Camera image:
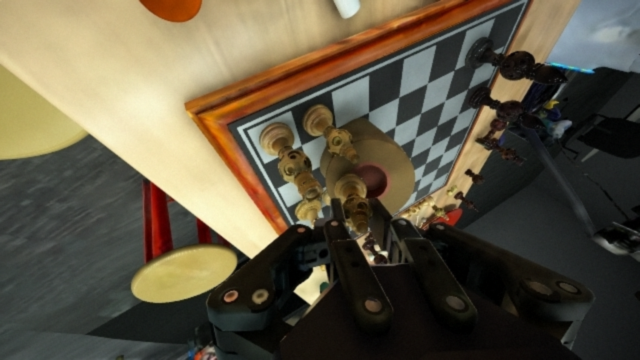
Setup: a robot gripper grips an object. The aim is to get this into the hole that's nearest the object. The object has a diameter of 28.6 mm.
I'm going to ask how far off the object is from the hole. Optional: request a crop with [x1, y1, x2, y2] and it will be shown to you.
[290, 110, 420, 240]
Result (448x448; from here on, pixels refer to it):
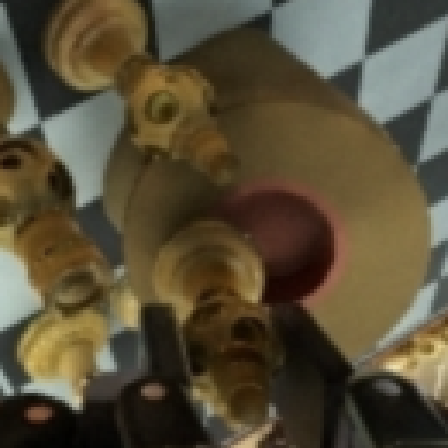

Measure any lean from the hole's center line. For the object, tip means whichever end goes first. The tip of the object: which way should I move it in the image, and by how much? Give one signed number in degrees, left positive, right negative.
-9°

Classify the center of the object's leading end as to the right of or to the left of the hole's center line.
Left

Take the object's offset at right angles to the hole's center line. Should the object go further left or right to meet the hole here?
right

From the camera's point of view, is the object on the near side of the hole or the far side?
The far side.

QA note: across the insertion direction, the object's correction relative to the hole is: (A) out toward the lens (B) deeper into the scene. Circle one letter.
A

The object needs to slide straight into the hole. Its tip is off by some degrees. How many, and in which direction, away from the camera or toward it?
3 degrees, away from the camera.

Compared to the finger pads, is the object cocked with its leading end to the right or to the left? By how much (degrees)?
2° right
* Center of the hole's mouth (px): [271, 249]
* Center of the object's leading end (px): [206, 269]
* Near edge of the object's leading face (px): [206, 216]
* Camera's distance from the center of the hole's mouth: 20.5 cm
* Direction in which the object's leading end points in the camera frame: [0.01, -0.33, 0.94]
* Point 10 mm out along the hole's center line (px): [272, 265]
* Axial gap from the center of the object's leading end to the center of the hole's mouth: 9.3 mm
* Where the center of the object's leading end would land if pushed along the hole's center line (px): [208, 255]
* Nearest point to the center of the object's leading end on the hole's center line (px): [272, 263]
